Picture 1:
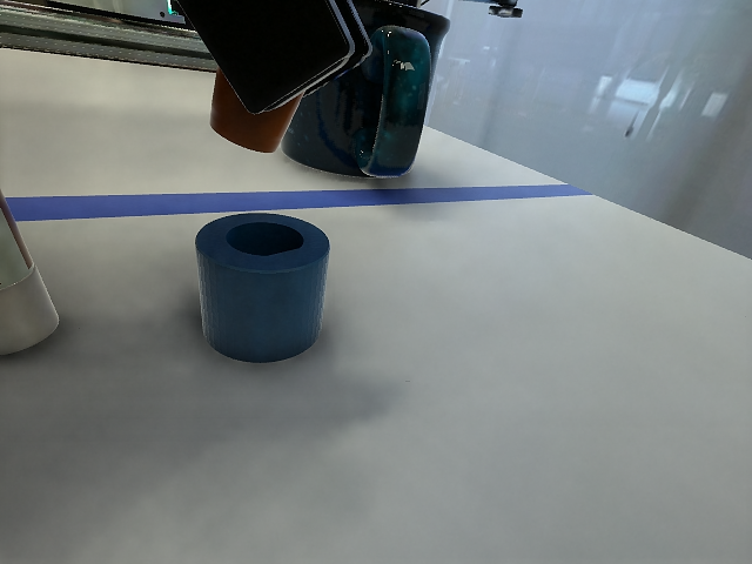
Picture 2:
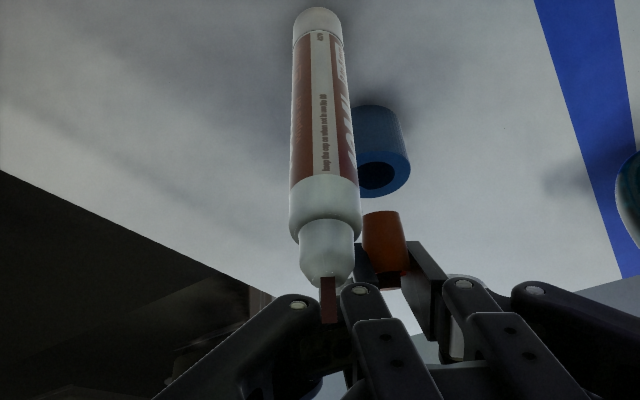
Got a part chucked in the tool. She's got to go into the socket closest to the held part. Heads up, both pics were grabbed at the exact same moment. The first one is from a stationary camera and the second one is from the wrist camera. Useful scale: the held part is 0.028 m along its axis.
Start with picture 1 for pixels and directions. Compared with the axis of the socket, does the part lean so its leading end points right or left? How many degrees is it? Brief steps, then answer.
Leading end at (244, 135)
10 mm back along its center line: (258, 91)
If it were straight, that would be at (243, 86)
The difference has a component of 14.7 px right
At about 5.09 px/mm, that's 14.7 / 5.09 = 2.9 mm
Its rear end leans asin(2.9 / 10) = 17° that way, so its leading end points left
So: left, 17°

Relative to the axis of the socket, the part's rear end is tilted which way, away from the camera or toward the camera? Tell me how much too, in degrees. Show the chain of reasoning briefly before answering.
If it were straight, the part would be seen about 77° from end-on
It's seen about 72° from end-on
Its rear end leans 77 - 72 = 5° toward the camera, so its leading end points away from the camera
So: toward, 5°

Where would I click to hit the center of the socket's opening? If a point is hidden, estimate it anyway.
(265, 237)

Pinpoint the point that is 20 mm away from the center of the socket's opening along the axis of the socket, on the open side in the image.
(266, 158)

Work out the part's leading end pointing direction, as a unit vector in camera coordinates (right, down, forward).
[-0.45, 0.75, 0.48]

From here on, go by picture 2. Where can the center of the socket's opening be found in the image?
(373, 176)

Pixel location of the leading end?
(380, 216)

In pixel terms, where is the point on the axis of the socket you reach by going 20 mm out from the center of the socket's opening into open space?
(379, 213)

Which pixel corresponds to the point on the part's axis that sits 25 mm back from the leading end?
(388, 280)

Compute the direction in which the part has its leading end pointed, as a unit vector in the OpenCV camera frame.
[-0.07, -0.94, 0.32]

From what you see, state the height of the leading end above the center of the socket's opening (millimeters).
24.3 mm

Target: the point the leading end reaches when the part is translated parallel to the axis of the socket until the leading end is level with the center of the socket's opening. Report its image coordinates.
(372, 168)

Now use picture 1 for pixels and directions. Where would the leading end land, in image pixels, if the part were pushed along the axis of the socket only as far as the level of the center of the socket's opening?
(245, 235)
